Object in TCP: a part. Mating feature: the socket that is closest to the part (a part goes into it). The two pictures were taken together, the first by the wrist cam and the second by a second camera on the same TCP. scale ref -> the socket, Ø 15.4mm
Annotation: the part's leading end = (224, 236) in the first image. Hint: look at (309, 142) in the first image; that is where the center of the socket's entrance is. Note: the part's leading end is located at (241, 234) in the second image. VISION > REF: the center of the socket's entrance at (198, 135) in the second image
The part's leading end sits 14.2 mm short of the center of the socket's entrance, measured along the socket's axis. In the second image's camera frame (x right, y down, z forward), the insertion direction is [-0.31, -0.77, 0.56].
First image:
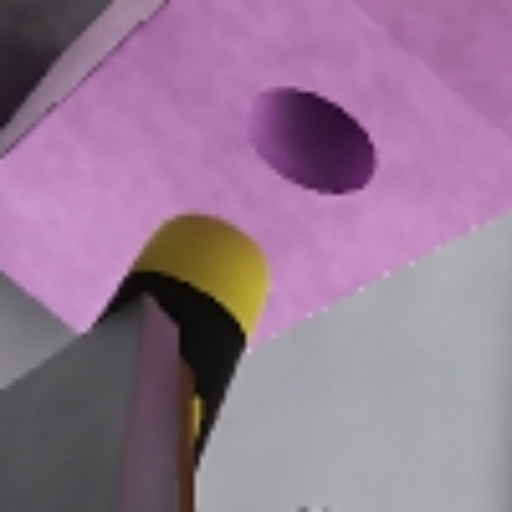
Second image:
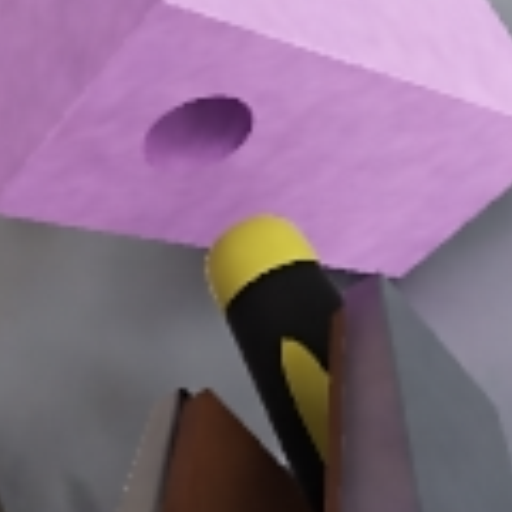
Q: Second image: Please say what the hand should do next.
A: Swing the part's rear end 6 deg left and 2 deg toward the camera, pivoting on its leading end. Move the part 3.6 mm toward the camera. Then slide it straight in.
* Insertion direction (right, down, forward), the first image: [0.41, -0.57, 0.71]
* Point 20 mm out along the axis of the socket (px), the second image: (250, 260)
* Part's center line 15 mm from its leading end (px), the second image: (296, 331)
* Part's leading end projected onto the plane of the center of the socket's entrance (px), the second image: (205, 149)
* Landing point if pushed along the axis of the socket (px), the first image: (280, 140)

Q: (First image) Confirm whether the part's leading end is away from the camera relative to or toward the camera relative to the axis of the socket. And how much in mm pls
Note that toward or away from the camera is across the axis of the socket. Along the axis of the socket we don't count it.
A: Away, 2.2 mm
